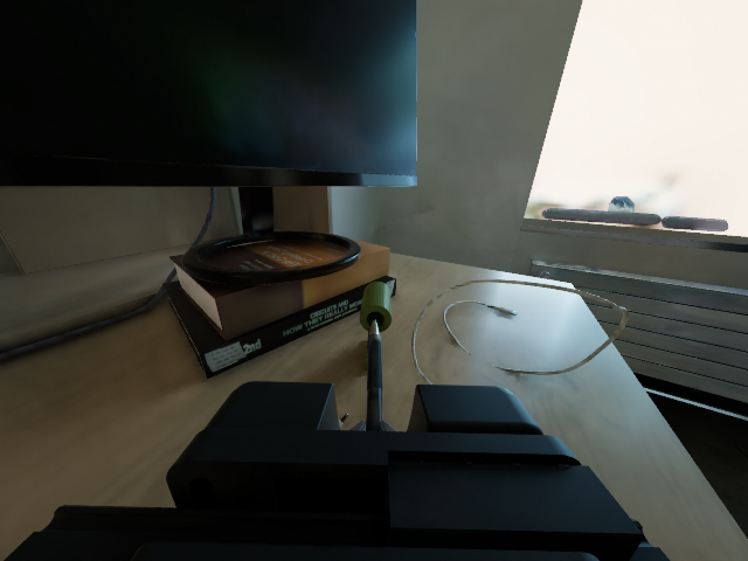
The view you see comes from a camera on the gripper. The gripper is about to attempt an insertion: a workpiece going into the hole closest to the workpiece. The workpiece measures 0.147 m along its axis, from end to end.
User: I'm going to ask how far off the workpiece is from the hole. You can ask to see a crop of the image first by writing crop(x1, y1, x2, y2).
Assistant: crop(330, 290, 450, 410)
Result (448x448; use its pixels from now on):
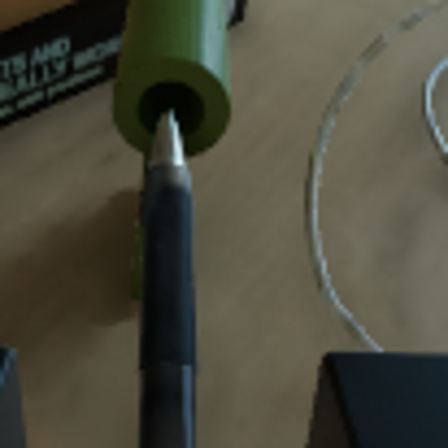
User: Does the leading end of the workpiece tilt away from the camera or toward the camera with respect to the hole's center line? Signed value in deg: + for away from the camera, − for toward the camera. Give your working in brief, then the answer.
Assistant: If it were straight, the workpiece would be seen about 32° from end-on
It's seen about 53° from end-on
Its tail end leans 53 - 32 = 21° away from the camera, so its leading end points toward the camera
Answer: -21
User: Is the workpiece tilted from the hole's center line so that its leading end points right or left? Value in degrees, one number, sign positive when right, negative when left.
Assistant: -2
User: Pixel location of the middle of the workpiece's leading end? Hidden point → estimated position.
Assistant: [167, 115]
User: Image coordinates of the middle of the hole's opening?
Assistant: [170, 110]
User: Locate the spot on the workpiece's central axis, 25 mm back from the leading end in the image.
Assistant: [165, 212]
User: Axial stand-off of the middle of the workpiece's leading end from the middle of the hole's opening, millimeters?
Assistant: 1.7 mm
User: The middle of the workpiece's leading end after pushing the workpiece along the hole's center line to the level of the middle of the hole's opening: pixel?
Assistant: [168, 111]
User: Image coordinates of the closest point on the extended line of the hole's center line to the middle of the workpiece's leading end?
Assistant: [170, 114]
